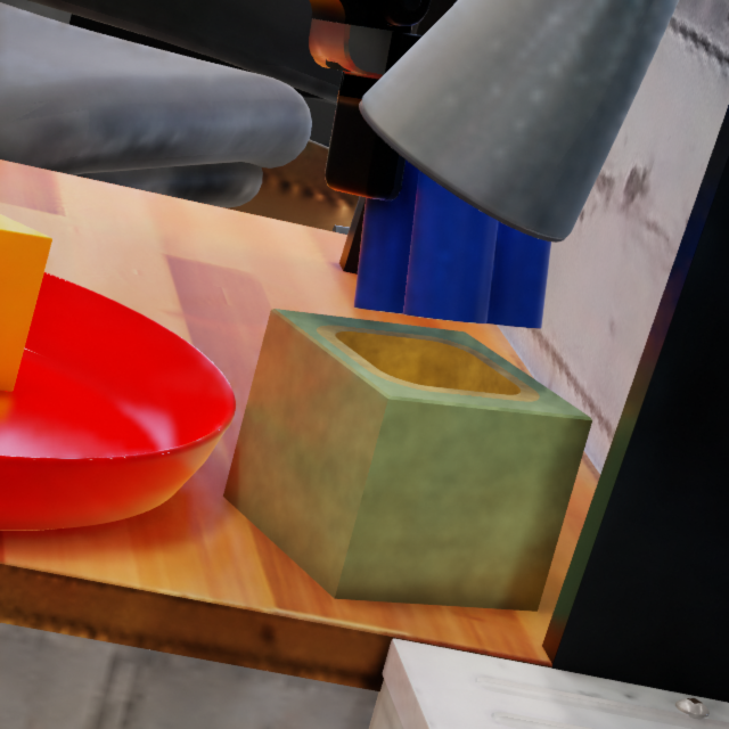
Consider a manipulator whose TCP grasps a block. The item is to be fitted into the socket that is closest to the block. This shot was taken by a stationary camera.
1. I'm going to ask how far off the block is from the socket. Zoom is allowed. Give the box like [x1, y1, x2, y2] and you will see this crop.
[310, 130, 680, 500]
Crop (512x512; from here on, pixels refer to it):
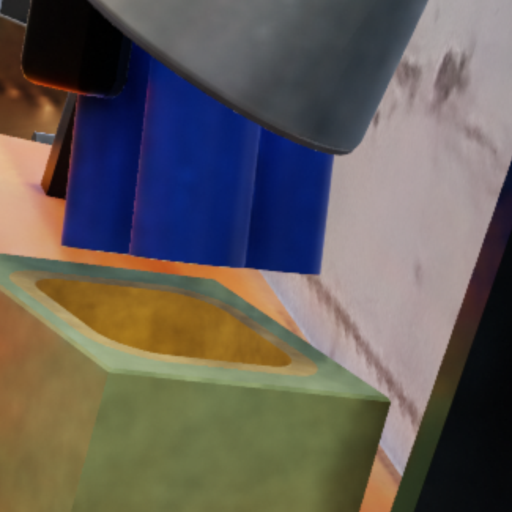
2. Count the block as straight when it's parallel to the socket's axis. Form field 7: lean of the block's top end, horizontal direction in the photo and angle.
Left, 9°
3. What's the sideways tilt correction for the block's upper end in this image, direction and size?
Right, 9°
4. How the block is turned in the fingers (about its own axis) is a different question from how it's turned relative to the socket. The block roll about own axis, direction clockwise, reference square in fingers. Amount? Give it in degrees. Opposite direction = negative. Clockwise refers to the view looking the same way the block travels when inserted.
-5
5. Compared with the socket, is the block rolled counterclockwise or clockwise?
counterclockwise
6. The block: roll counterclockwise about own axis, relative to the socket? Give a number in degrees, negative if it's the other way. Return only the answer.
10
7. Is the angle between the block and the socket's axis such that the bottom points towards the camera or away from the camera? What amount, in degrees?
11° towards
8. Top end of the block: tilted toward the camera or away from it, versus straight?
Away
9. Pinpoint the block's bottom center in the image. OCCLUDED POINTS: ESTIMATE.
[190, 260]
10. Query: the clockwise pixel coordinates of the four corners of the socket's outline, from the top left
[17, 273], [203, 295], [311, 370], [119, 349]
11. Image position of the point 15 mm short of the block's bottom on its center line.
[200, 170]
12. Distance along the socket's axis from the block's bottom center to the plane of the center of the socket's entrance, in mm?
11.6 mm
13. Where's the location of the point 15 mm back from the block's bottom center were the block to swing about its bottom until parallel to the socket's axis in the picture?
[213, 174]
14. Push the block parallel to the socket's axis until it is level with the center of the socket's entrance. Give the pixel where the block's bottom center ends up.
[172, 326]
